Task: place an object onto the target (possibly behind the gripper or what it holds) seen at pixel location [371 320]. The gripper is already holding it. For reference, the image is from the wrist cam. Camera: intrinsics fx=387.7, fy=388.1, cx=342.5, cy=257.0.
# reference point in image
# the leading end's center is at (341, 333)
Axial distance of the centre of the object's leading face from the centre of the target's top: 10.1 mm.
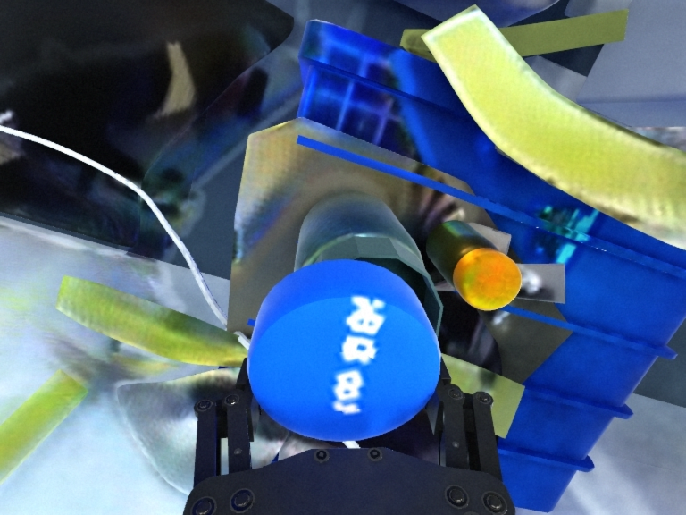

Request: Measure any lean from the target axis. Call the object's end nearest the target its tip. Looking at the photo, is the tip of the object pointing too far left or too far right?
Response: It's pointing too far right.
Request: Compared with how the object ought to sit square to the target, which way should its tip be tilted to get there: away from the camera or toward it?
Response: Away from the camera
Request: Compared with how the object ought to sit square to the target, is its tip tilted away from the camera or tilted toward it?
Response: Toward it
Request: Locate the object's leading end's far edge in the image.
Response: (354, 395)
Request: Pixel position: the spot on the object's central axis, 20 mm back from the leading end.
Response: (343, 365)
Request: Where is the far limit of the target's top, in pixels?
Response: (381, 379)
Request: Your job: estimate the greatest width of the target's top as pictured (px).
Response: 143 px
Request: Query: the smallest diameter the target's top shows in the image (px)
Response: 124 px
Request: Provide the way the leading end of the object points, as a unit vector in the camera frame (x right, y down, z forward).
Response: [-0.04, -0.44, 0.90]
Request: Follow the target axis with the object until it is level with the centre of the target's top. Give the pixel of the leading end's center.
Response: (340, 321)
